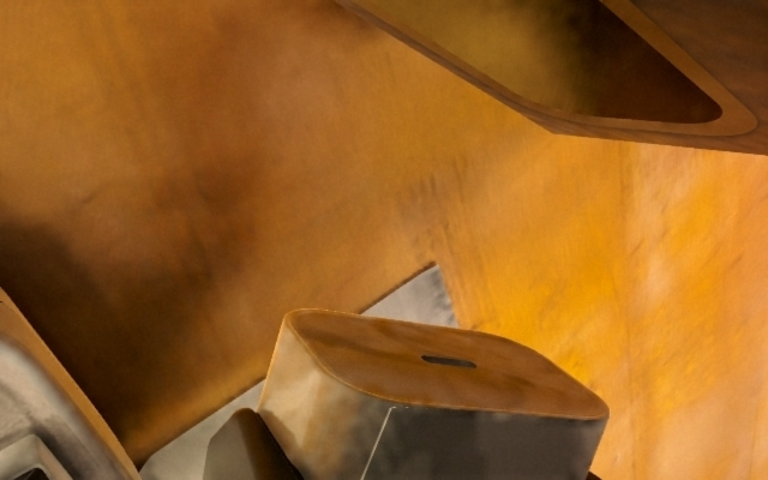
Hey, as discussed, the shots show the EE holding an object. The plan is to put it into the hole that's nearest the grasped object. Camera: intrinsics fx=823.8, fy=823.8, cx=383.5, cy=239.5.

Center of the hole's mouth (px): (545, 54)
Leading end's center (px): (449, 361)
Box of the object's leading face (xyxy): [283, 309, 609, 419]
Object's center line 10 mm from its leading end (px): (426, 430)
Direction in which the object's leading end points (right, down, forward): [0.29, -0.94, -0.20]
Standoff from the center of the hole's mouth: 39.3 mm
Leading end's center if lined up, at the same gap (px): (449, 366)
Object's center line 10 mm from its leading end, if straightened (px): (426, 436)
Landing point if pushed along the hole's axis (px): (538, 72)
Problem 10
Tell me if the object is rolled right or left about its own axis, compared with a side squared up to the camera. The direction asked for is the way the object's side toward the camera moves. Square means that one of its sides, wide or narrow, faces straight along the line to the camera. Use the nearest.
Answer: Right
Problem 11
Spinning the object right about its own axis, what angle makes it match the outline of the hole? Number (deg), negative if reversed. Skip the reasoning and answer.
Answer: 14
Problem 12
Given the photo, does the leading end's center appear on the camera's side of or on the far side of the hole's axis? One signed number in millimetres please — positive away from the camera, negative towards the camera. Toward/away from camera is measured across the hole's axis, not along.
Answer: 8.1
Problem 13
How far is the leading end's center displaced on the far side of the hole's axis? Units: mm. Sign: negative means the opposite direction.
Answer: 8.1
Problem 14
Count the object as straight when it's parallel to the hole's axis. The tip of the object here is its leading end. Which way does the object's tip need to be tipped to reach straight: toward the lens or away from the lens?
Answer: Away from the lens, by 14°.
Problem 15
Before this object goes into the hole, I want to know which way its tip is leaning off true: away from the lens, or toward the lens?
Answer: Toward the lens
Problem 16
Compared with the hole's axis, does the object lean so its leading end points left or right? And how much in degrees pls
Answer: 1° right
